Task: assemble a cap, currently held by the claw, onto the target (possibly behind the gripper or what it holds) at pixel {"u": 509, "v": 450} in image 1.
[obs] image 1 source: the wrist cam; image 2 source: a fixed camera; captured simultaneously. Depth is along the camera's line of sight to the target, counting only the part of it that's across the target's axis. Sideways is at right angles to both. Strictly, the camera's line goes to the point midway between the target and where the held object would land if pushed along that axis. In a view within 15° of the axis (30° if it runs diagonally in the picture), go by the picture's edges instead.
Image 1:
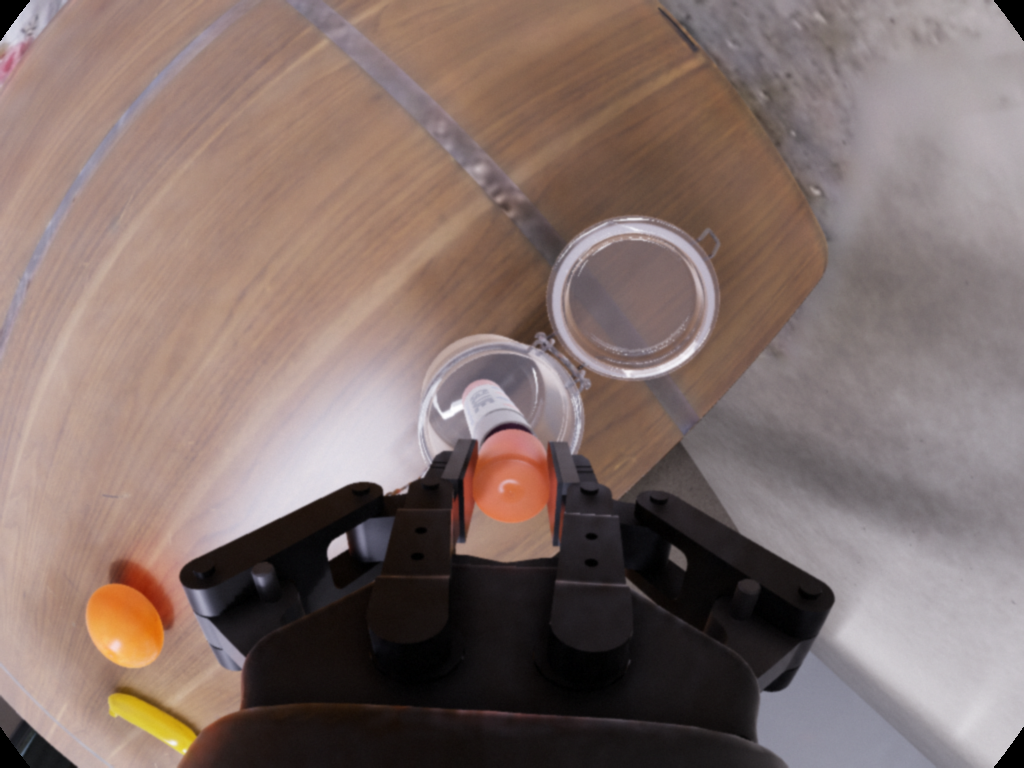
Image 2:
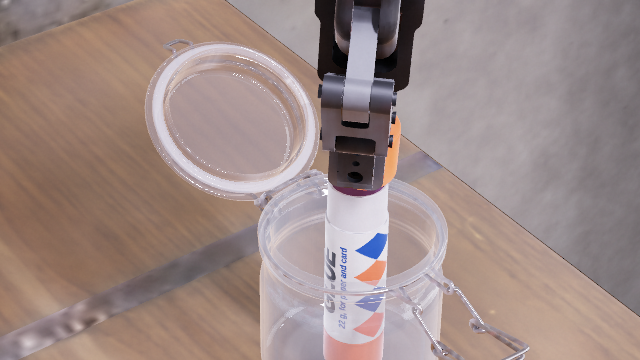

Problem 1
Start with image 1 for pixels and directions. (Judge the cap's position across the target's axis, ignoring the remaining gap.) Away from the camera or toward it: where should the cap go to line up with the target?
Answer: Toward it
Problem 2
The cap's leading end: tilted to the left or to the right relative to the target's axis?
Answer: right
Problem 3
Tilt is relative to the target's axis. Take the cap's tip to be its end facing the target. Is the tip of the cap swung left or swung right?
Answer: It's swung right.
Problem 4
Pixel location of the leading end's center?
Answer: [512, 461]
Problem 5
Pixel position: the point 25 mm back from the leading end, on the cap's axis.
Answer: [511, 491]
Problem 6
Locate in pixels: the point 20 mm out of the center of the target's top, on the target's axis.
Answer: [519, 468]
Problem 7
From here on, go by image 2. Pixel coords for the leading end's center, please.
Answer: [363, 165]
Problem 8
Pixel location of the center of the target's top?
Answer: [358, 179]
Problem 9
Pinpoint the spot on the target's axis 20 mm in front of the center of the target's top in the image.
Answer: [359, 139]
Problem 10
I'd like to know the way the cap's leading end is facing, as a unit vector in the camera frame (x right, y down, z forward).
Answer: [-0.05, 0.66, 0.75]
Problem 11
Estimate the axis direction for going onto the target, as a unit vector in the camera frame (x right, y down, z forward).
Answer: [-0.01, 0.80, 0.60]
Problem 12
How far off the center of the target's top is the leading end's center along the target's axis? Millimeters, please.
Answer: 7 mm
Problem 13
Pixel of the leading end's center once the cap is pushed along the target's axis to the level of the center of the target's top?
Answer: [363, 179]
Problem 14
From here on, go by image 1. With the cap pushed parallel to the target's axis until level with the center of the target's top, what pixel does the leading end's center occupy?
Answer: [509, 455]
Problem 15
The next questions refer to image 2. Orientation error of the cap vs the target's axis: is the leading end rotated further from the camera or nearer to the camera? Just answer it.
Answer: further
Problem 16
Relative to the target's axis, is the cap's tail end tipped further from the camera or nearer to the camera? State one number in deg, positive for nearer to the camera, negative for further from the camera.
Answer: +12
